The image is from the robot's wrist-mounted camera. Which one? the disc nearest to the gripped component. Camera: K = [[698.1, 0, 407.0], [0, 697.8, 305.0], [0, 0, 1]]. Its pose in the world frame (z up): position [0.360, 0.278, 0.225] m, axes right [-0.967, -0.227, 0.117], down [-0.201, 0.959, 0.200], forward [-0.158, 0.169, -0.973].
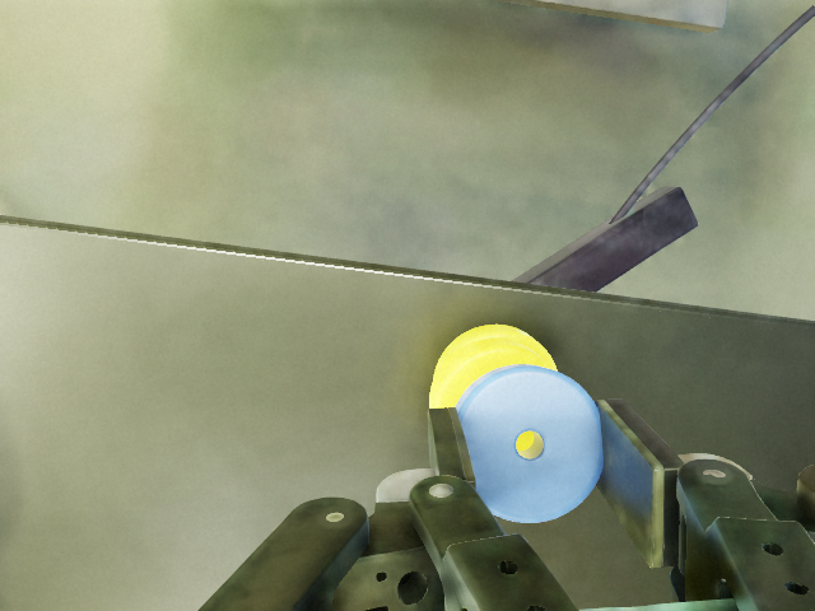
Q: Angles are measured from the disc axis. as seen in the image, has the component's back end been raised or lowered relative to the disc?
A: it's been raised.
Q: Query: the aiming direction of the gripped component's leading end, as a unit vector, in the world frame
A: [-0.13, 0.20, -0.97]
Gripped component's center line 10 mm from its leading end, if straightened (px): x=532, y=454
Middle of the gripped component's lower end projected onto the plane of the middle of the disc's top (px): x=501, y=410
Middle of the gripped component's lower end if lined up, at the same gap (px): x=519, y=438
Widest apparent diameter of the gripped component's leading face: 149 px
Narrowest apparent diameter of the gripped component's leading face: 146 px
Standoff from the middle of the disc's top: 19.2 mm
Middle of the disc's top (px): x=500, y=410
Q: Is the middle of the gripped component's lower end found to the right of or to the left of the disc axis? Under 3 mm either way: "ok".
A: ok
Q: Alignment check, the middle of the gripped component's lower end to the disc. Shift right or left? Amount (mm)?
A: Left, 0.4 mm
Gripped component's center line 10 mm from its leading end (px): x=529, y=444
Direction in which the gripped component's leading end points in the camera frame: [-0.04, 0.03, 1.00]
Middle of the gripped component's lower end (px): x=520, y=437
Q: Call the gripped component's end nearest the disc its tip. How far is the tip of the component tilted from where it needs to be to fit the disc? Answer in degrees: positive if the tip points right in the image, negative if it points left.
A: +5°
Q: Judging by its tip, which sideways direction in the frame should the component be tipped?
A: Left
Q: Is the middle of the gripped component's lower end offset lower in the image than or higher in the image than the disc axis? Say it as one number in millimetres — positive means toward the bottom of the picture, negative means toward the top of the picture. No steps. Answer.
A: -0.1
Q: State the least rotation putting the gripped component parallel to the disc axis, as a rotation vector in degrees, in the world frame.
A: [-12, -7, 0]
